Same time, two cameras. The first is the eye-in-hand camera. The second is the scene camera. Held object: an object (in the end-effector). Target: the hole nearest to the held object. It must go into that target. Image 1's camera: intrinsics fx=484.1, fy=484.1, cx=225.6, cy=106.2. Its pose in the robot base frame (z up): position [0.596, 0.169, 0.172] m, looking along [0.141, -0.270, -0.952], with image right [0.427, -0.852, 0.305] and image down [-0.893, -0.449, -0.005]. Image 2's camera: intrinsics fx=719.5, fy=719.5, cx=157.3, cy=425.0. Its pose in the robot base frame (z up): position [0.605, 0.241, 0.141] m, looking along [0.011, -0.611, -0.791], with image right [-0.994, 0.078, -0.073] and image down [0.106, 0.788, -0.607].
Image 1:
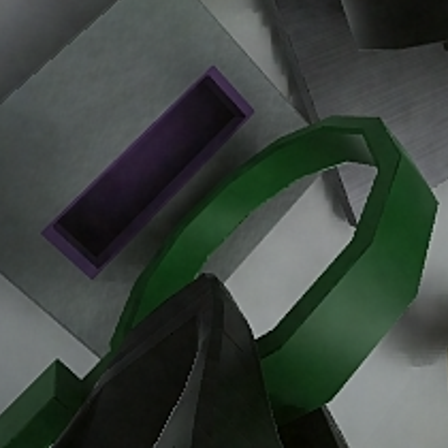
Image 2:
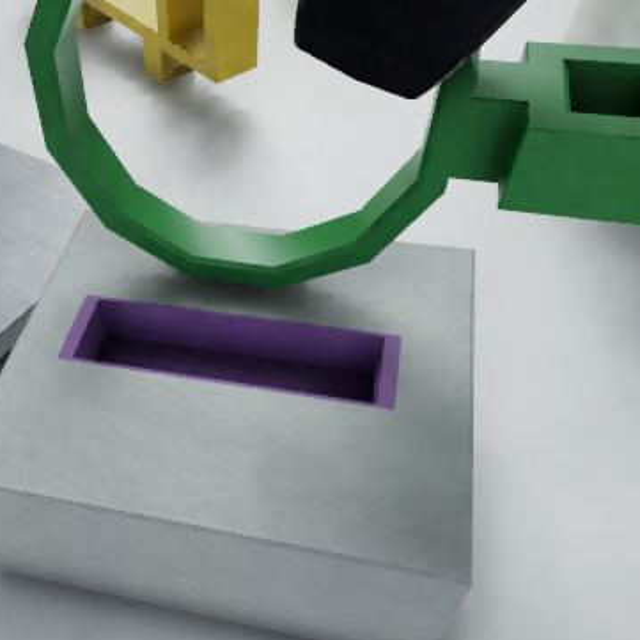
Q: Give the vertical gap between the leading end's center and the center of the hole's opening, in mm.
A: 3.3 mm
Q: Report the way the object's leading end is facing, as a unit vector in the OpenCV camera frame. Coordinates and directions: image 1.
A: [-0.29, 0.01, 0.96]
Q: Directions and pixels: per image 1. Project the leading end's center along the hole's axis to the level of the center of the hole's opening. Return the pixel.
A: (210, 213)
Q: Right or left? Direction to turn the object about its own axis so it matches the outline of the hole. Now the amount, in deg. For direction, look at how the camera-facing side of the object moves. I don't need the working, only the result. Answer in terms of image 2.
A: right, 2°
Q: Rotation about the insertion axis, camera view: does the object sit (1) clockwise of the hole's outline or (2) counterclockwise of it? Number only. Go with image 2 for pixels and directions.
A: 1
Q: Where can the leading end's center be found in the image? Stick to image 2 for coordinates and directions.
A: (237, 264)
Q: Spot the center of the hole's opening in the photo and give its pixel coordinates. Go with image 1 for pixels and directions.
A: (155, 168)
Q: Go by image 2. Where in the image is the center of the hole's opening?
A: (227, 347)
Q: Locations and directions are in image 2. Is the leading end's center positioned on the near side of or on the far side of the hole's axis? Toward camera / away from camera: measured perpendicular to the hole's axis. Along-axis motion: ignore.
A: far side
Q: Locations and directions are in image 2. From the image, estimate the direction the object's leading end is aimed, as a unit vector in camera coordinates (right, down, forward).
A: [0.07, 0.60, 0.80]
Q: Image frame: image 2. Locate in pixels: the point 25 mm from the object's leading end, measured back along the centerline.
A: (239, 159)
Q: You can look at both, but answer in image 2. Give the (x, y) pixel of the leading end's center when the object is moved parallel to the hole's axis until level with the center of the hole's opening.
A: (237, 276)
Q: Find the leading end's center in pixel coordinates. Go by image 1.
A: (213, 215)
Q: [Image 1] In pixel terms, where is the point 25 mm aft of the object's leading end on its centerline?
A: (242, 237)
